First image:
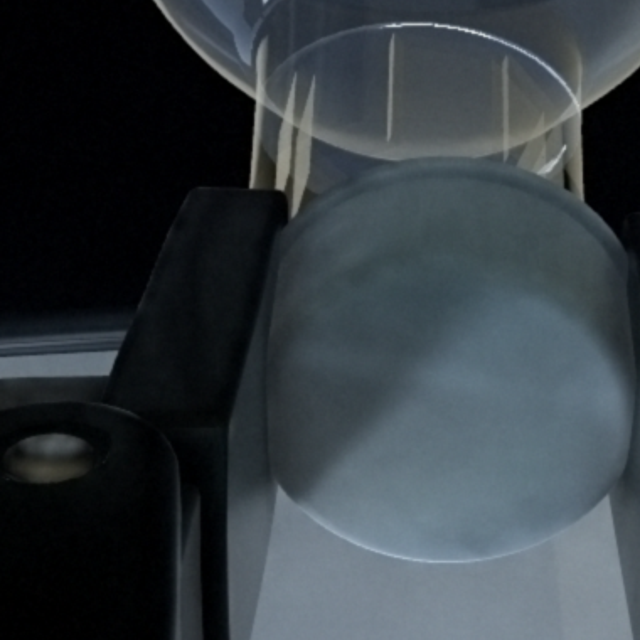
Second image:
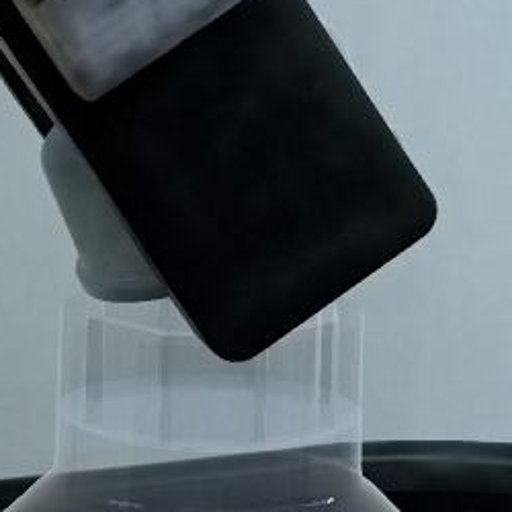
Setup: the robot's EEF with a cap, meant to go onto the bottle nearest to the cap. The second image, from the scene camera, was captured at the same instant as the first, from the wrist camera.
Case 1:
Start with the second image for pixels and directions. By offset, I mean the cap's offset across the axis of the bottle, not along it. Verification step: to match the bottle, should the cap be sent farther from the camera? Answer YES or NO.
NO
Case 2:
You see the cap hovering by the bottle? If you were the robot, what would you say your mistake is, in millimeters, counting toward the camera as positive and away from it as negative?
-3.2 mm
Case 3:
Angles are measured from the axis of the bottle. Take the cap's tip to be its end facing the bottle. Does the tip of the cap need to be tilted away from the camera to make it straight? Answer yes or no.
no
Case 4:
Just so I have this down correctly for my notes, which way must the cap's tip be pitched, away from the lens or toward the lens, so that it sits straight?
Toward
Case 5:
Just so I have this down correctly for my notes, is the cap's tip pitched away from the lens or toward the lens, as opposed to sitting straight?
Away
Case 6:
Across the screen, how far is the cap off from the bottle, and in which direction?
2.3 mm to the right
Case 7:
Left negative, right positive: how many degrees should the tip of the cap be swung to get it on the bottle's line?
-24.6°
